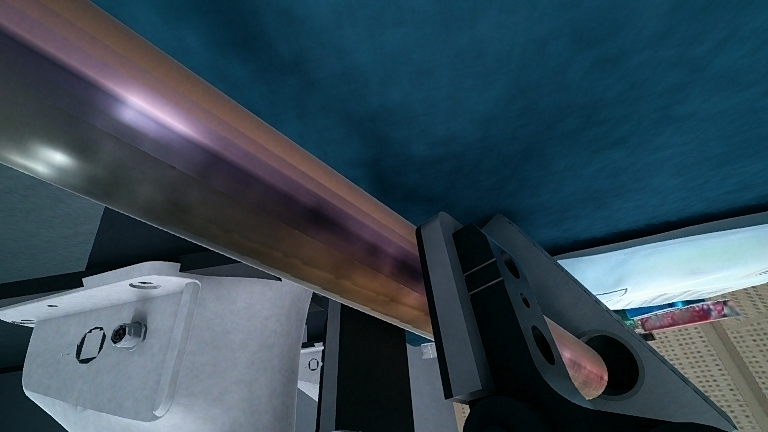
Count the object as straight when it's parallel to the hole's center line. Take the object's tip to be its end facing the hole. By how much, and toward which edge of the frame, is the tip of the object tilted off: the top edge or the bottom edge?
14° toward the bottom edge
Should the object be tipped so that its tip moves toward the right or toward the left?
Its tip should move toward the left.
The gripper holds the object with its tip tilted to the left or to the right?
The tip is tilted to the right.
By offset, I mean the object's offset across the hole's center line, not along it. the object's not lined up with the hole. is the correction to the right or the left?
to the right
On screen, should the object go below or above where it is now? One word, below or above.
above
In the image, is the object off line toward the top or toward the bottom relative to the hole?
Toward the bottom
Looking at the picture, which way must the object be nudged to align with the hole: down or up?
Up
